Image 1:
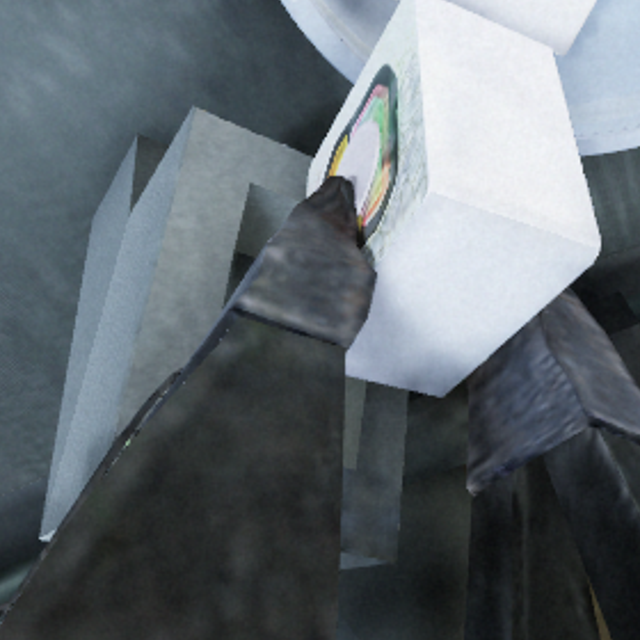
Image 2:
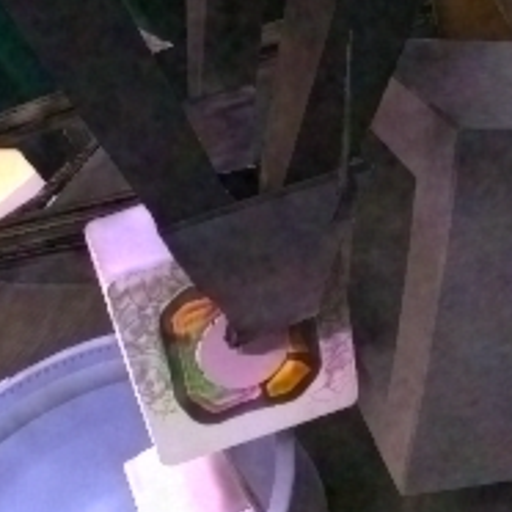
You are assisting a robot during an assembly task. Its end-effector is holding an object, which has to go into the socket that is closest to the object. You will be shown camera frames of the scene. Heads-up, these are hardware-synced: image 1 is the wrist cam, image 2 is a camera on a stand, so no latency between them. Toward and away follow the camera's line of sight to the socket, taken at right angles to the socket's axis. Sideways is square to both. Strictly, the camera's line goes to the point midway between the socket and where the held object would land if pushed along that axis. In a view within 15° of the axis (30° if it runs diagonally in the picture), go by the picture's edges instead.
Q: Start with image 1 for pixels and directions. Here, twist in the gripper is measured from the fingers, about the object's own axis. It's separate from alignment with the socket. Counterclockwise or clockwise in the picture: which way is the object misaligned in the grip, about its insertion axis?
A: counterclockwise
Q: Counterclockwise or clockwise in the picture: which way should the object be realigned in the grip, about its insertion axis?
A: clockwise
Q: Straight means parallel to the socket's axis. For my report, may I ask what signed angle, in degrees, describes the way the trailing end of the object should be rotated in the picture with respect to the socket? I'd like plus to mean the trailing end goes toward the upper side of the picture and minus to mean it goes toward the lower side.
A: -11.7°
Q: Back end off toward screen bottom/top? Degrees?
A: Toward screen top, 11.7°
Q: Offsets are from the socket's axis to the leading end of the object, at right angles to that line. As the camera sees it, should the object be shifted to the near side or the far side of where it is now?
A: the near side
